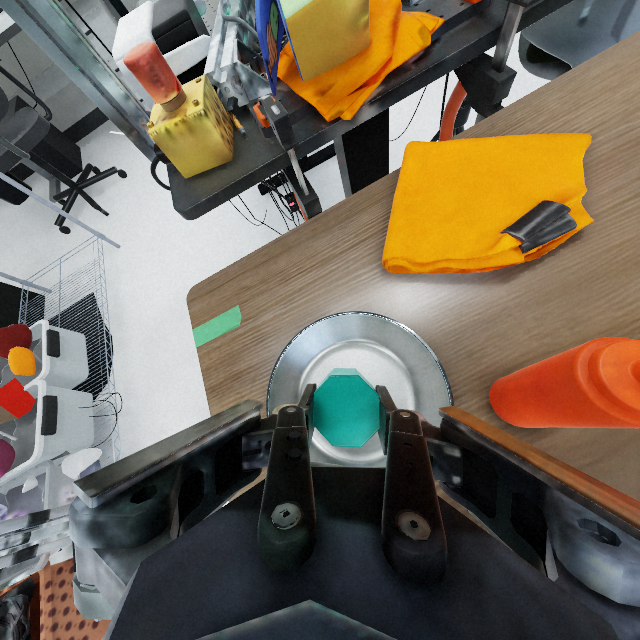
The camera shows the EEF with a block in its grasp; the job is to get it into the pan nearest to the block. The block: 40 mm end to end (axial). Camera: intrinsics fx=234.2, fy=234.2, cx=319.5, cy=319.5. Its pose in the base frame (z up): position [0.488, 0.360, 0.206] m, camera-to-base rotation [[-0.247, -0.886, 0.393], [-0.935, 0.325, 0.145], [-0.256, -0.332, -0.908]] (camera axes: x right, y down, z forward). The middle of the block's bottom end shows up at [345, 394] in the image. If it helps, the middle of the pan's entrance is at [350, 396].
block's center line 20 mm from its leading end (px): [345, 401]
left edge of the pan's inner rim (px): [269, 397]
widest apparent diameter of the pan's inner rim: 192 px
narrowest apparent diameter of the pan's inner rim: 177 px
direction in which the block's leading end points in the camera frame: [0.10, 0.10, 0.99]
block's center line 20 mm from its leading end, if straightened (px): [340, 393]
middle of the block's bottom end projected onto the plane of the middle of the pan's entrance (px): [347, 395]
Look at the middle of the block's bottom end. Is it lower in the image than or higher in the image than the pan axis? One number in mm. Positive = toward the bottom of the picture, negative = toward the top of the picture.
-1
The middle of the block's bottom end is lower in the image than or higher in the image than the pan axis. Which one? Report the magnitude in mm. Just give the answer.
1 mm higher
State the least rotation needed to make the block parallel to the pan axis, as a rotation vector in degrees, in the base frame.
[-5, 16, 0]
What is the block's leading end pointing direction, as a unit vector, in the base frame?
[0.27, 0.08, -0.96]
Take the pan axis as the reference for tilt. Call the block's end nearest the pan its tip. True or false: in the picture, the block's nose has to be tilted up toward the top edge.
False
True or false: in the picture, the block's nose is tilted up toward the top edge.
True
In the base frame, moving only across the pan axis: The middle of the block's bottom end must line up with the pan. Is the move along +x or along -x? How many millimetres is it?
2 mm -x
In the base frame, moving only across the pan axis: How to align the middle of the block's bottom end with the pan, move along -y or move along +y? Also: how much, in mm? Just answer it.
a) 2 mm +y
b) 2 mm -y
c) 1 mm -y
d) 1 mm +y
b
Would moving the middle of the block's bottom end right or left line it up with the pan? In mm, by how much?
2 mm right
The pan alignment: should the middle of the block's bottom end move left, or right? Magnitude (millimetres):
2 mm right
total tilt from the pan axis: 16°
